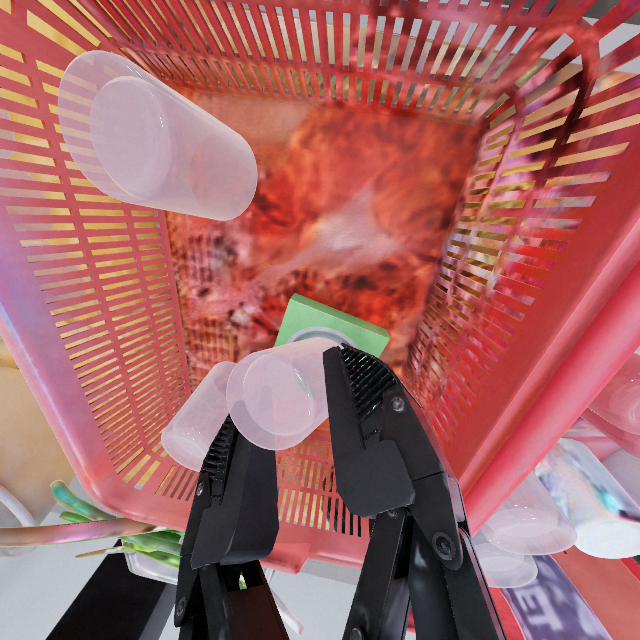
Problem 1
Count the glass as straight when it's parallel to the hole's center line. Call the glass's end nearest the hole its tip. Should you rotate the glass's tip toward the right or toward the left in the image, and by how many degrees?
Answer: Toward the left, 17°

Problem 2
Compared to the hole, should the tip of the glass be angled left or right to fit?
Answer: Left.

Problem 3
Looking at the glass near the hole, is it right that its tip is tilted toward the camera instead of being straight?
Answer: No

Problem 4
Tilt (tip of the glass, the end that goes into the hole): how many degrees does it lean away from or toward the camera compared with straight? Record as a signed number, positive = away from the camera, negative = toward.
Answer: 24°

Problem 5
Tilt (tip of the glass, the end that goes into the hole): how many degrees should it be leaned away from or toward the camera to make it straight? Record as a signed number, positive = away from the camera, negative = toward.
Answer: -24°
